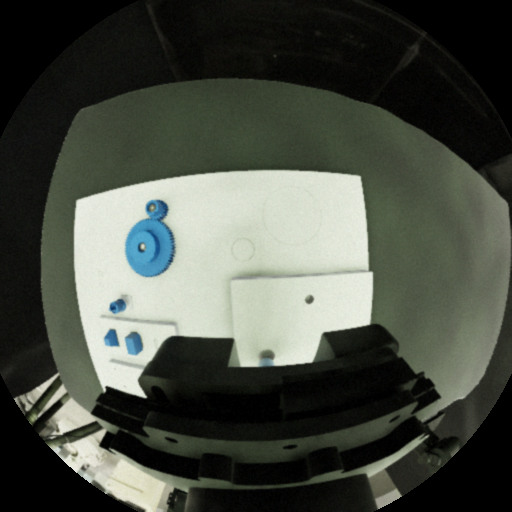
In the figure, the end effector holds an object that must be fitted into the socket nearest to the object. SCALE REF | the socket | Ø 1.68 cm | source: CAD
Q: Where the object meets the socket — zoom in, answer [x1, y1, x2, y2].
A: [210, 300, 310, 400]
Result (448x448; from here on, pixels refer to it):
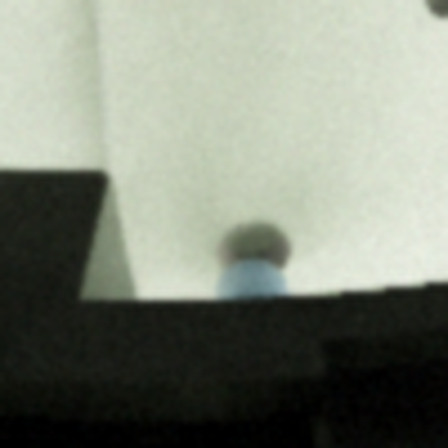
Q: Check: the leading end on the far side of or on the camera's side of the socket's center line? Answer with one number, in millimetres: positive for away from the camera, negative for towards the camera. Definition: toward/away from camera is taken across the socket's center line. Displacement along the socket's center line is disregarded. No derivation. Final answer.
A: 2
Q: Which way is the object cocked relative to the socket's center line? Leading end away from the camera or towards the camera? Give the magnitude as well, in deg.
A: Hard to tell from this view: probably between 12° away and 43° away. I'd look again from closer, or from another side.
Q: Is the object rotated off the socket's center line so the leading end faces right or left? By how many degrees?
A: Can't tell exactly from this view: probably between 15° left and 15° right. I'd look again from closer, or from another side.
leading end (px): (251, 292)
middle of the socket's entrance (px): (254, 252)
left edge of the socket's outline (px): (217, 257)
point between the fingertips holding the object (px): (254, 327)
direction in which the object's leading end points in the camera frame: [0.02, 0.26, 0.96]
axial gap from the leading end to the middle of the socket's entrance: 14 mm
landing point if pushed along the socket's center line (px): (247, 260)
